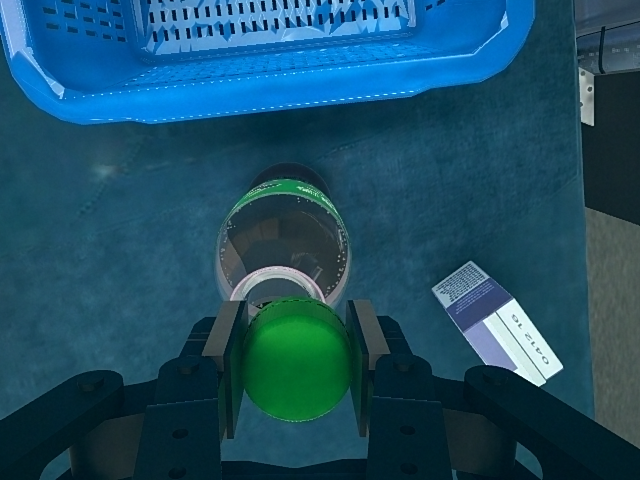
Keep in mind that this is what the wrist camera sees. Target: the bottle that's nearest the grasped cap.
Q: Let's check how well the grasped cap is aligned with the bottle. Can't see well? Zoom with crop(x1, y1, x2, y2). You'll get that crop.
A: crop(160, 200, 410, 450)
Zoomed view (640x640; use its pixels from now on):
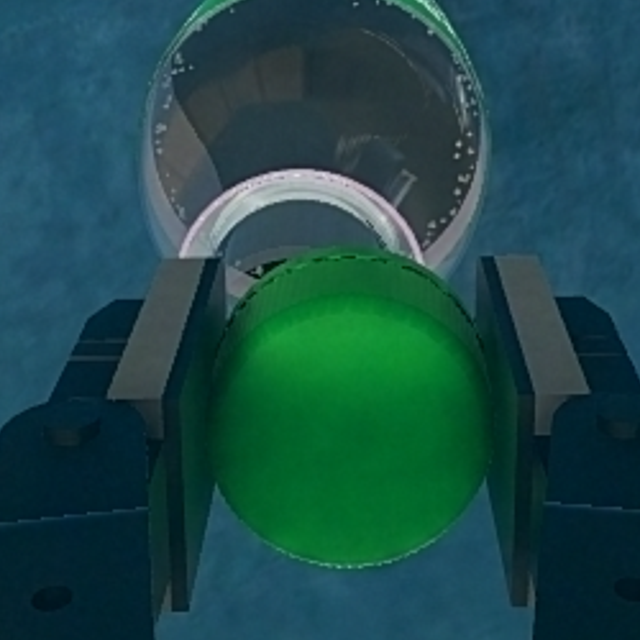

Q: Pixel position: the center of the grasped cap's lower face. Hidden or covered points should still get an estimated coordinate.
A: (350,375)

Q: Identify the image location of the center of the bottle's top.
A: (295,344)

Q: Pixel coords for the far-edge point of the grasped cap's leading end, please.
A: (342,500)

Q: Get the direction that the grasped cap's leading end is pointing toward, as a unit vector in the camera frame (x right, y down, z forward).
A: [-0.05, -0.19, 0.98]

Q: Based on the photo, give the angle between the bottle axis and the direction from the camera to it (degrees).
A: 25°

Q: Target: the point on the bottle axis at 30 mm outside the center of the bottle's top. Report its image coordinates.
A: (281,473)

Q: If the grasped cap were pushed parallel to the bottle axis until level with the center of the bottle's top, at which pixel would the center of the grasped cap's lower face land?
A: (350,343)

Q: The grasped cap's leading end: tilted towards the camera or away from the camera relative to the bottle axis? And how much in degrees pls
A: away, 3°
